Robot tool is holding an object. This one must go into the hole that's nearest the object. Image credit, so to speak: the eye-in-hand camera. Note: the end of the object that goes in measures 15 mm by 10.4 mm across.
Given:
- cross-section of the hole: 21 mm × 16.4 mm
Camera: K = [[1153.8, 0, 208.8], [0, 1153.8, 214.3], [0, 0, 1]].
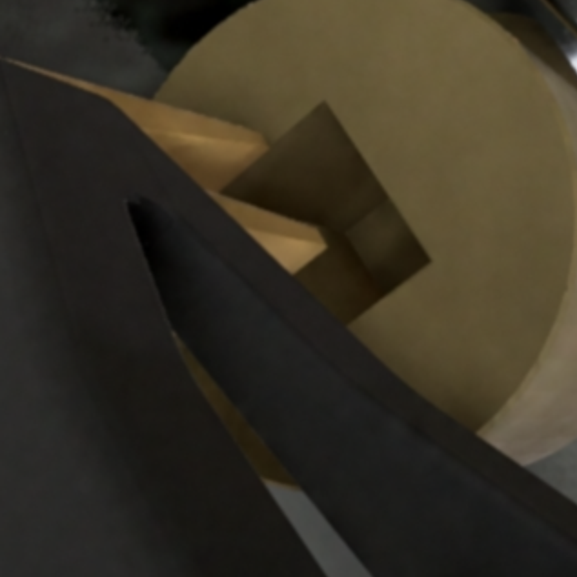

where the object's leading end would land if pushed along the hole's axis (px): (262, 219)

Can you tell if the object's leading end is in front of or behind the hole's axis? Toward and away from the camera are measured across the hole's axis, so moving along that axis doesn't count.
behind

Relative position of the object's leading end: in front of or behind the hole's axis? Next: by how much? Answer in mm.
behind, 6.3 mm

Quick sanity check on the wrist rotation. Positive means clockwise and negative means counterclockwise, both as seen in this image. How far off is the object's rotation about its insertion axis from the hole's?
2°

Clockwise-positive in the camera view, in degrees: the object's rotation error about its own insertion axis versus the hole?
2°
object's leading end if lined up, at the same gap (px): (309, 224)
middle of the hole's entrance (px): (315, 226)
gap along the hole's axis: 1.3 mm

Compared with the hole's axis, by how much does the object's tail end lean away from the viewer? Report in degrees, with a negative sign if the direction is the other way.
+2
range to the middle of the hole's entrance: 11.9 cm
